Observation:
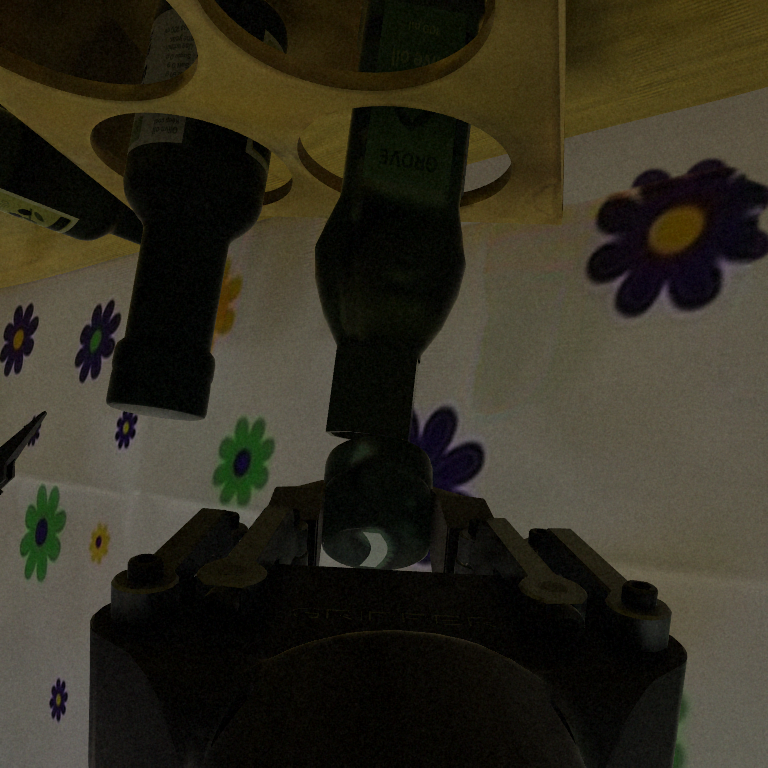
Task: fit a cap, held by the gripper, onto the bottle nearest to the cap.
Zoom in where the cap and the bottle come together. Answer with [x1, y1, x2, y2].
[290, 400, 490, 600]
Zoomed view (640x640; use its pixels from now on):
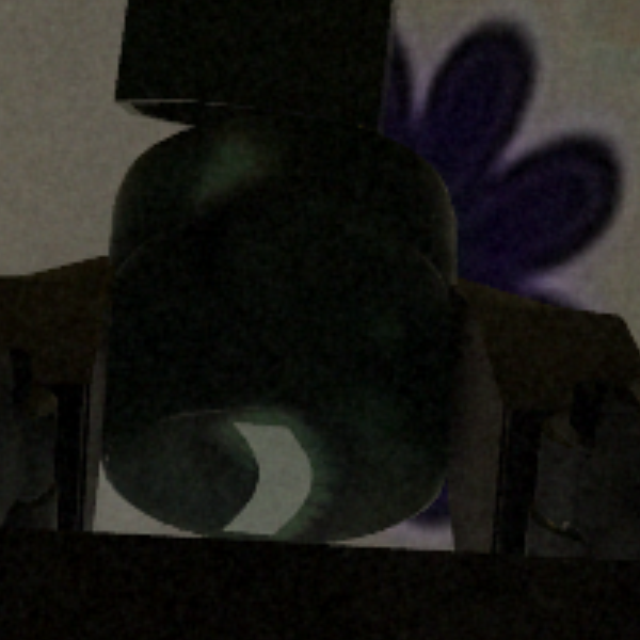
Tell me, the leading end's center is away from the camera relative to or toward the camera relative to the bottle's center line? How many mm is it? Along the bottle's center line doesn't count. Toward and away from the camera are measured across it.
Can't tell exactly from this view: probably between 5.0 mm toward and 7.0 mm away. A closer look or another angle would help.
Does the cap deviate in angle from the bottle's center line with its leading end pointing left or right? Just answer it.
left
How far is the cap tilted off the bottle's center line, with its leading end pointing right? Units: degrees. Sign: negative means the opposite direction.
-4
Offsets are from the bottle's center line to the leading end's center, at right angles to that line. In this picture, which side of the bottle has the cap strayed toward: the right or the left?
It has strayed toward the right.
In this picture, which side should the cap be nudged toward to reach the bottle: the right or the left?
It should be nudged toward the left.
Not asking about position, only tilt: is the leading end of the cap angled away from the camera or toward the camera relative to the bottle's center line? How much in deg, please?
away, 26°
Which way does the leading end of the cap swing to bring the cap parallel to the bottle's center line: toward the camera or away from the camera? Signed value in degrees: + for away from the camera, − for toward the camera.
-26
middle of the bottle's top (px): (251, 122)
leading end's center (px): (285, 196)
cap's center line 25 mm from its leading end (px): (275, 442)
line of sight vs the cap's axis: 59°
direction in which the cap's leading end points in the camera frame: [0.03, -0.80, 0.60]
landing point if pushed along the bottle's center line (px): (293, 126)
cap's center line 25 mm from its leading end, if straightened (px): (252, 467)
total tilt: 27°
